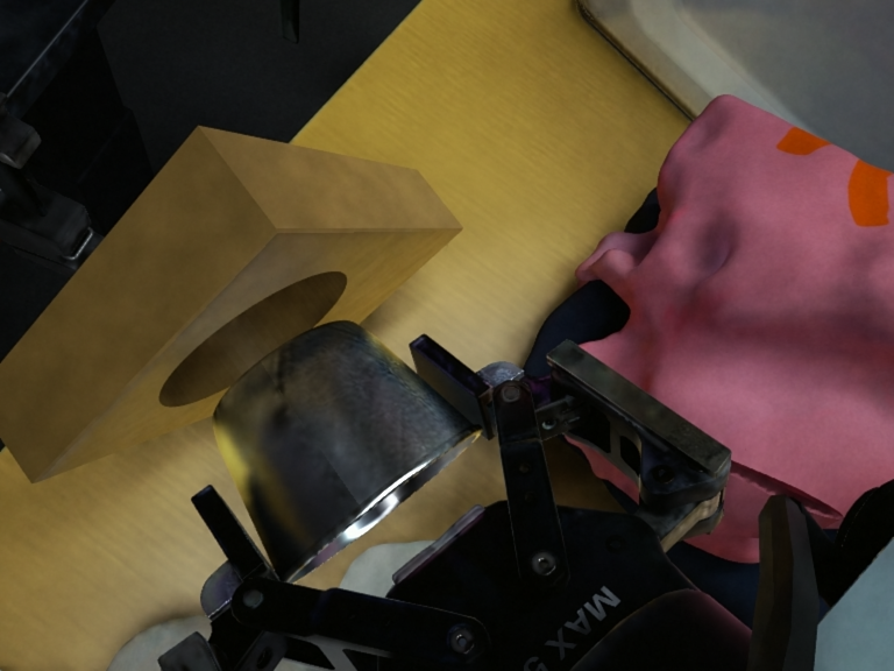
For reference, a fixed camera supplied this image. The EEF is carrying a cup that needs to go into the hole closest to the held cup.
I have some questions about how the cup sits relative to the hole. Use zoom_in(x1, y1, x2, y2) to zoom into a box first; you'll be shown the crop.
zoom_in(30, 210, 400, 580)
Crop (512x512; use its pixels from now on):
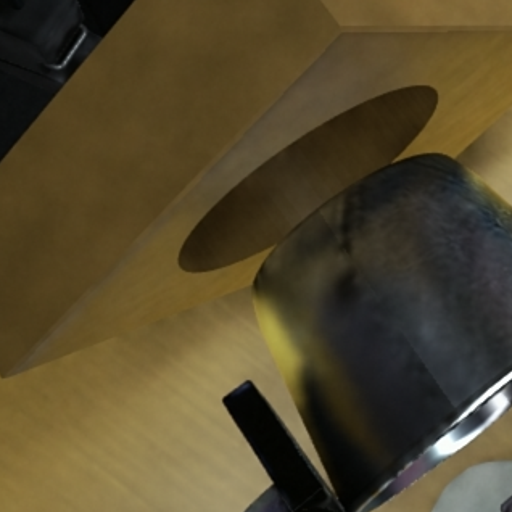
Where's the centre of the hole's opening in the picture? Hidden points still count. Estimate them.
(315, 180)
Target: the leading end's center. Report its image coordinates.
(353, 225)
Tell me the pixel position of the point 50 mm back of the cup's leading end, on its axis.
(476, 391)
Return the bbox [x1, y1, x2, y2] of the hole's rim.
[178, 85, 438, 272]
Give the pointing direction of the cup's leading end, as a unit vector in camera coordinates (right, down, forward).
[-0.62, -0.76, 0.19]
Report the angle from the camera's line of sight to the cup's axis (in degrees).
73°
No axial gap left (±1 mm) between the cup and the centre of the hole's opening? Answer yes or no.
No
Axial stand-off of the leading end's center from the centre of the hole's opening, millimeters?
10.1 mm
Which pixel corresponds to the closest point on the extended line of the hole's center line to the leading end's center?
(342, 215)
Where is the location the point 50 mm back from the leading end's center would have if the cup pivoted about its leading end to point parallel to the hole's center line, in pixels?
(477, 392)
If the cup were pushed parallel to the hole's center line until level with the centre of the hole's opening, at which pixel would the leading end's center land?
(328, 192)
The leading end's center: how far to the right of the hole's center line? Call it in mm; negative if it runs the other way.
0.8
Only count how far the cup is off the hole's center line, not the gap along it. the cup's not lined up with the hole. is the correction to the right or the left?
to the left
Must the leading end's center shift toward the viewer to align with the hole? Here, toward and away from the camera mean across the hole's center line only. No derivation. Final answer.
Yes
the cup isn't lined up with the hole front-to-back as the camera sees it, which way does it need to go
forward, toward the camera
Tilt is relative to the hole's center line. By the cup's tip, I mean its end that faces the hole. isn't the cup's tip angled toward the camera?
no
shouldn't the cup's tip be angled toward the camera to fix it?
yes
